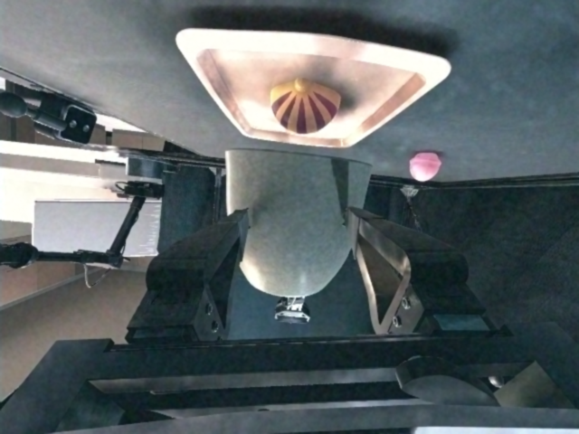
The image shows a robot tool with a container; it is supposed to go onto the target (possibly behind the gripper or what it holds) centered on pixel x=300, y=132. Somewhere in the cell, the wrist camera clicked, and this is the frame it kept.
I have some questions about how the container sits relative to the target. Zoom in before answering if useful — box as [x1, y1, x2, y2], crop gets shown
[170, 70, 400, 300]
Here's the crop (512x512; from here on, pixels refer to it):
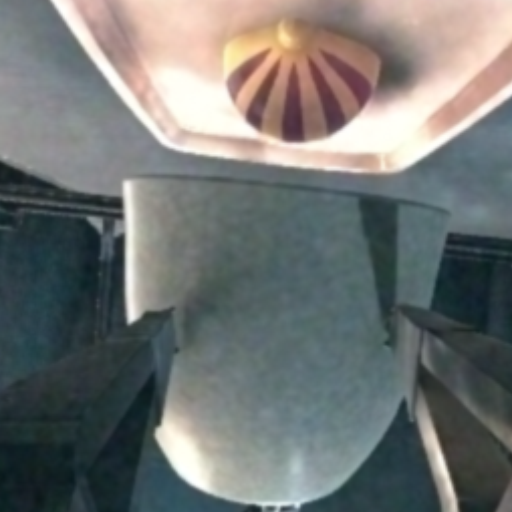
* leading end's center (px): (286, 198)
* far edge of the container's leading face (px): (285, 207)
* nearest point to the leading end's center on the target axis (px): (285, 194)
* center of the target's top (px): (291, 139)
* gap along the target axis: 21 mm
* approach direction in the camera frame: [0.11, -0.99, -0.11]

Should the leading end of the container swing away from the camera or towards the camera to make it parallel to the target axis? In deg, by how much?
4° away
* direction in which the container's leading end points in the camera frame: [0.10, -0.98, -0.18]
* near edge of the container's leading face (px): (288, 180)

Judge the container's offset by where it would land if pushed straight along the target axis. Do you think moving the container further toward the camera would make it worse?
No

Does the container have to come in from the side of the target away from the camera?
Yes
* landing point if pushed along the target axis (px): (292, 144)
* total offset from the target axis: 8 mm
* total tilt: 4°
